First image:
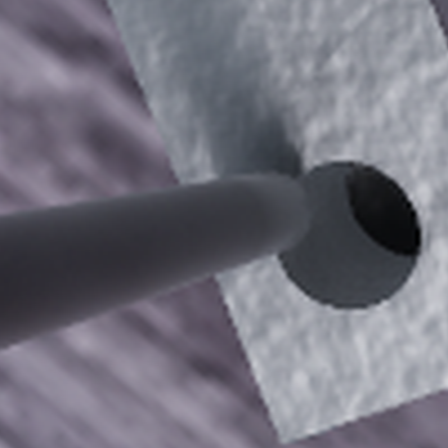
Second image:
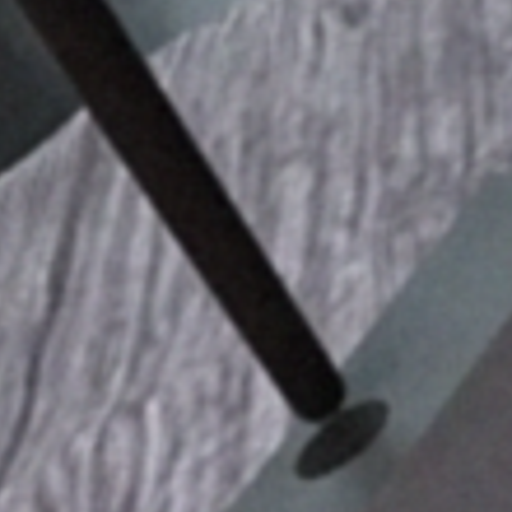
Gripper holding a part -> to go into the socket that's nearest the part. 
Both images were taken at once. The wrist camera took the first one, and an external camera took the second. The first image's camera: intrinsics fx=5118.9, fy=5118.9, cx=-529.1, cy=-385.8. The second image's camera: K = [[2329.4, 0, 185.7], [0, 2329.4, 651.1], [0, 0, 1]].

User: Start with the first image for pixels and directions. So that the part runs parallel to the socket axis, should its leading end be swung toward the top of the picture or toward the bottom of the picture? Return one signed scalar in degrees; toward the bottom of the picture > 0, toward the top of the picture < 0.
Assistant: -5

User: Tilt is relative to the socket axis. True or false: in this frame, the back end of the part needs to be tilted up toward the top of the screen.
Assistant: False

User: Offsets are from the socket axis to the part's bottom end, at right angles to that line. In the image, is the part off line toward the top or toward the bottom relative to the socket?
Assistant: Toward the top

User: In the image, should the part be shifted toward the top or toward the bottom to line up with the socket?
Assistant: Toward the bottom

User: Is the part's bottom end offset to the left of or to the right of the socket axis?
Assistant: Left
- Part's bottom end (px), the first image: [276, 211]
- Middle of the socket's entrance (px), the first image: [346, 235]
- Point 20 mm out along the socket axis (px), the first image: [249, 302]
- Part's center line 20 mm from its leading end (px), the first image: [171, 237]
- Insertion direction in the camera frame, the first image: [0.37, -0.03, 0.93]
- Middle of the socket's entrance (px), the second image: [341, 439]
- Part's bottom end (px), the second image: [327, 409]
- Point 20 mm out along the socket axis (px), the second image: [142, 185]
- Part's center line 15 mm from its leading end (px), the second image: [197, 211]
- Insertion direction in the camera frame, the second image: [0.60, 0.69, 0.41]
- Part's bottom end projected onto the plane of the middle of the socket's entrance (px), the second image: [334, 419]
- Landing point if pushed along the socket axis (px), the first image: [280, 208]
